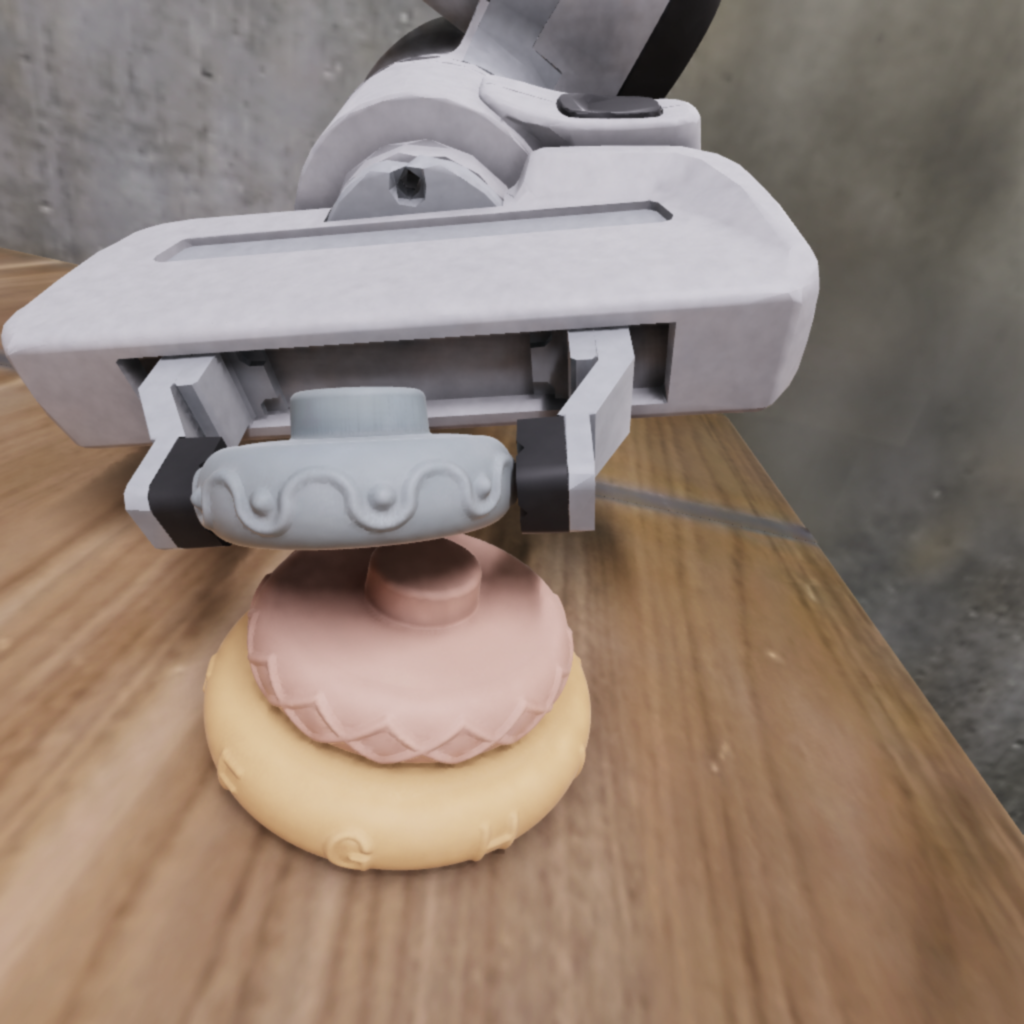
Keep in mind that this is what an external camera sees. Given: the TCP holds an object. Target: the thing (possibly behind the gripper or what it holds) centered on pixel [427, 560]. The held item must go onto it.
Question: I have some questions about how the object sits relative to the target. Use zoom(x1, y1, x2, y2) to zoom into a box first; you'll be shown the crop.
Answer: zoom(120, 290, 560, 730)
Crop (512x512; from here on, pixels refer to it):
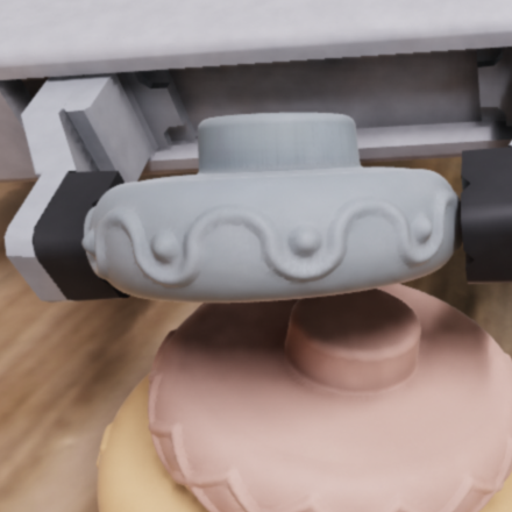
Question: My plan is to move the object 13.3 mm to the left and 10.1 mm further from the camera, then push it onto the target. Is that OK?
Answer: No. That move goes the wrong way. Tilt the object's rear end 11° to the right and 22° nearer to the camera, pivoting on its bottom. Move the object 13.3 mm to the right and 10.1 mm further from the camera. Then guide it straight on.
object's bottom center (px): (289,275)
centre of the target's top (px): (357,315)
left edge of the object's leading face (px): (121,286)
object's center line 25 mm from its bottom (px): (278,129)
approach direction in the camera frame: [-0.20, 0.87, 0.45]
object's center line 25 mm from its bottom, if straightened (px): (303,139)
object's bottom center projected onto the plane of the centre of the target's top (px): (283,336)
